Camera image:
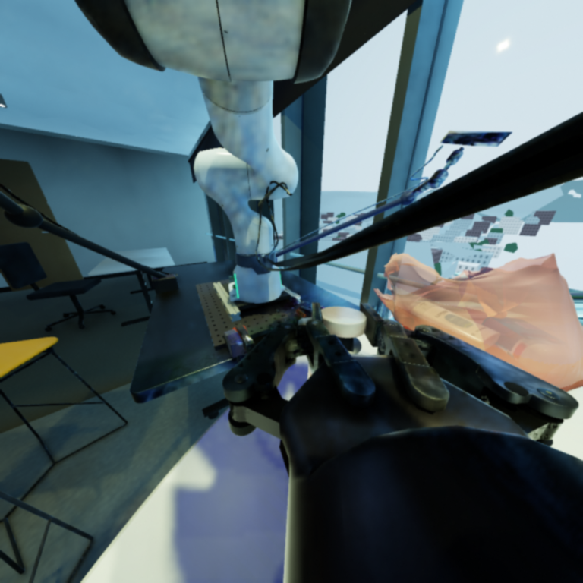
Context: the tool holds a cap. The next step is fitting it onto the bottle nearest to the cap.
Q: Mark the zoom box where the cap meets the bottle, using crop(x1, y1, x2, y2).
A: crop(290, 260, 390, 360)
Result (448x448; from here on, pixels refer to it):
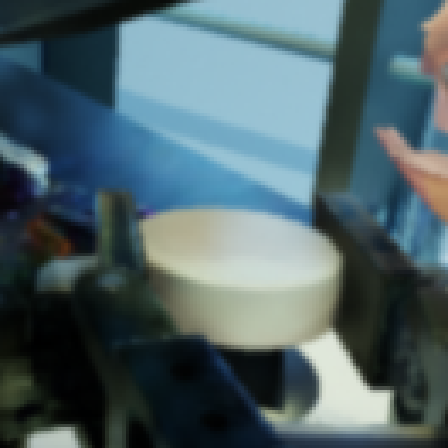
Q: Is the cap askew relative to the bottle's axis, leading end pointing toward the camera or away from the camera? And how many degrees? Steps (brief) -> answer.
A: If it were straight, the cap would be seen about 58° from end-on
It's seen about 65° from end-on
Its tail end leans 65 - 58 = 7° away from the camera, so its leading end points toward the camera
Final answer: Toward, 7°
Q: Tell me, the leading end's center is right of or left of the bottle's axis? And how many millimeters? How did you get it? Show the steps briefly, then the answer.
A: Leading end at x=228, y=299, bottle at x=229, y=367
Gap along the axis ≈ 15.5 mm
Pushed straight on, it lands at x=219, y=364
Its miss has a component of 10.6 px left
Scale that way ≈ 5.17 px/mm
Offset = 10.6 / 5.17 = 2.1 mm
Final answer: Left, 2.1 mm
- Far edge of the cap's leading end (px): x=234, y=261
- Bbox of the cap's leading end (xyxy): [126, 259, 337, 351]
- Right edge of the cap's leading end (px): x=337, y=314
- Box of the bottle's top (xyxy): [143, 316, 319, 429]
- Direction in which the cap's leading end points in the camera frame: [0.00, 0.97, 0.25]
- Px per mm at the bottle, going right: 5.2
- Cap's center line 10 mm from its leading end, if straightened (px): x=234, y=254
